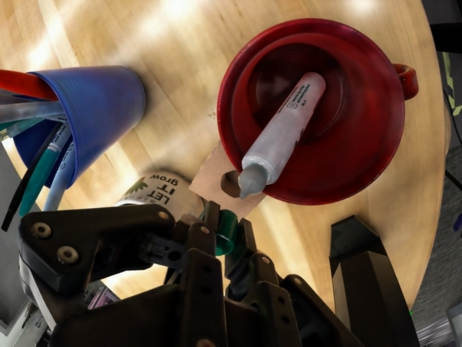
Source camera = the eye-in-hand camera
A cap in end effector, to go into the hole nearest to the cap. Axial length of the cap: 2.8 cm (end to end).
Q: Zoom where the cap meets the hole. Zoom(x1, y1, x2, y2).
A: zoom(180, 140, 300, 260)
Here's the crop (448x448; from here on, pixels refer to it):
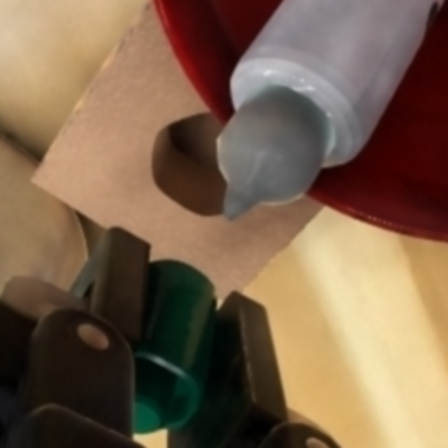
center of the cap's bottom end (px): (172, 294)
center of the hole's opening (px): (208, 166)
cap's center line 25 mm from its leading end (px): (138, 404)
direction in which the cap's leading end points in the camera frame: [0.18, -0.49, 0.85]
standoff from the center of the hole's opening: 29.0 mm
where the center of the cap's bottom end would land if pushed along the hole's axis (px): (200, 198)

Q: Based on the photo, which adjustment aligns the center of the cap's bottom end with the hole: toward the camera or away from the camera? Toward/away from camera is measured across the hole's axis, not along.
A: toward
